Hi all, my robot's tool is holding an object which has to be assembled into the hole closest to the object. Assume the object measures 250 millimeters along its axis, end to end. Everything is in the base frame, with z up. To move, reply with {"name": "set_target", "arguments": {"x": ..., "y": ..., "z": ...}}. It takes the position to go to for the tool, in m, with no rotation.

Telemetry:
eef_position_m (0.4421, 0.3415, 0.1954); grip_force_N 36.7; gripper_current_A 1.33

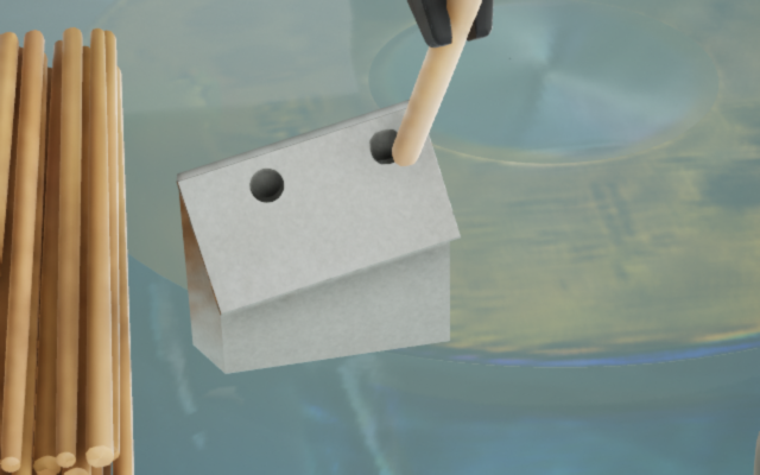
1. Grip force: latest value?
36.7 N
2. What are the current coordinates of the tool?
(0.4421, 0.3415, 0.1954)
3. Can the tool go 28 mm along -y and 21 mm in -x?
{"name": "set_target", "arguments": {"x": 0.4211, "y": 0.3135, "z": 0.1954}}
